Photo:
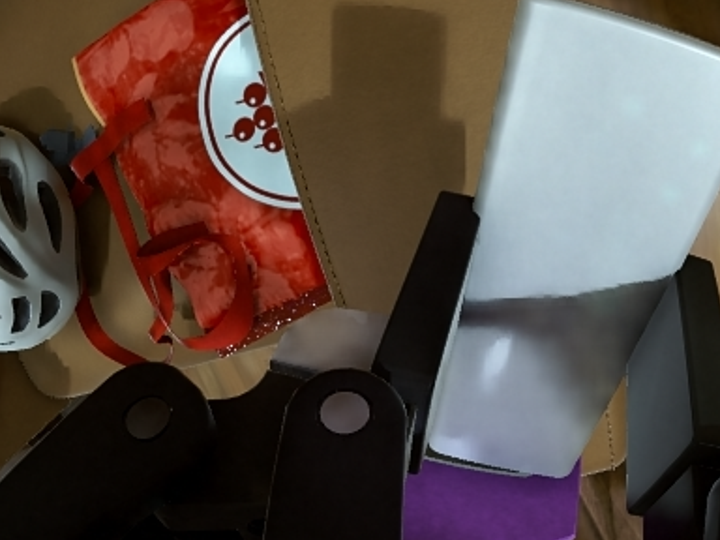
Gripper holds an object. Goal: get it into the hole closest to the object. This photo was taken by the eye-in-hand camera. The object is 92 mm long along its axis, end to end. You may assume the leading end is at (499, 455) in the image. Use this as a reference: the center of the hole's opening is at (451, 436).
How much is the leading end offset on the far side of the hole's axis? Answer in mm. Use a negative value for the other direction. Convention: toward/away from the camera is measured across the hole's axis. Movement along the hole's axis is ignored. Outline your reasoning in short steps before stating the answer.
Leading end at (499, 455), hole at (451, 436)
Gap along the axis ≈ 1.1 mm
Pushed straight in, it lands at (499, 457)
Its miss has a component of 4.3 px nearer to the camera
Scale that way ≈ 3.9 px/mm
Offset = 4.3 / 3.9 = 1.1 mm
=> -1.1
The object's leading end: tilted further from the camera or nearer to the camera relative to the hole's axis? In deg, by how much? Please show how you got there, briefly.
If it were straight, the object would be seen about 29° from end-on
It's seen about 35° from end-on
Its rear end leans 35 - 29 = 6° further from the camera, so its leading end points nearer to the camera
=> Nearer, 6 degrees
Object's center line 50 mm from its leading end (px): (563, 280)
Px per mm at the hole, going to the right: 4.4
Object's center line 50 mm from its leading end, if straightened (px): (563, 307)
